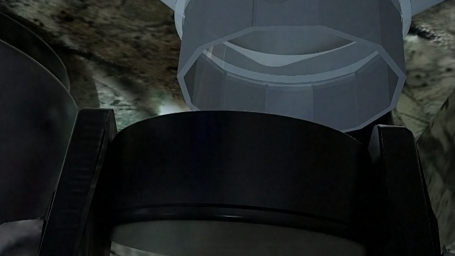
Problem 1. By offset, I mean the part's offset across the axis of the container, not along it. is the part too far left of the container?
yes
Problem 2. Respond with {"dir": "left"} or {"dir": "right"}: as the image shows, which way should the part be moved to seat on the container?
{"dir": "right"}
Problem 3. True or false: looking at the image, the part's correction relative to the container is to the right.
True
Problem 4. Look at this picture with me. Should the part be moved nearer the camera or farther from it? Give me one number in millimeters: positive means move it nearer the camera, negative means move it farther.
+2.5 mm
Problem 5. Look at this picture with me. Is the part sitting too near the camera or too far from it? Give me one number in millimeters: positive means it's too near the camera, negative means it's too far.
-2.5 mm
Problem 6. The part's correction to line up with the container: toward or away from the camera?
Toward
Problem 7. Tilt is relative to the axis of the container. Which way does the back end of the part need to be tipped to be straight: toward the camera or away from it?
The back end needs to be tipped toward the camera.
